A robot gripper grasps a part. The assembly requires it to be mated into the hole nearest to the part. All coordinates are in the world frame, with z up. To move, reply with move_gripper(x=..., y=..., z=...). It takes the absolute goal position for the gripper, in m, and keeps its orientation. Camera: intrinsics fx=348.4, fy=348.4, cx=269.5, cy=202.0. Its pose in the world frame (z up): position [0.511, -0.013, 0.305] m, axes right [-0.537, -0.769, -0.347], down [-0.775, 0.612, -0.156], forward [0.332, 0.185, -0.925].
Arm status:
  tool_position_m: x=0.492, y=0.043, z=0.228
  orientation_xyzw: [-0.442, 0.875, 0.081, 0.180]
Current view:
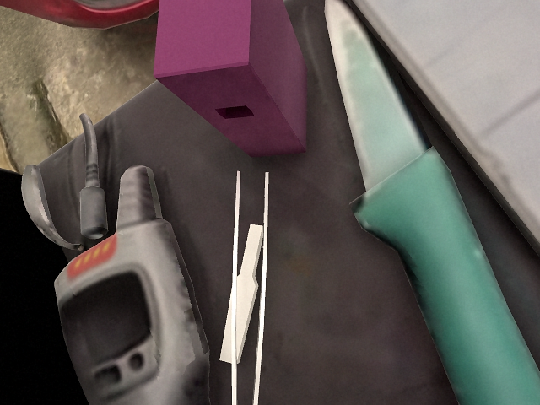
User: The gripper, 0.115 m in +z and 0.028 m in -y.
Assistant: move_gripper(x=0.492, y=0.015, z=0.343)

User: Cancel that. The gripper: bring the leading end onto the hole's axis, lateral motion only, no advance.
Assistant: move_gripper(x=0.495, y=0.047, z=0.231)
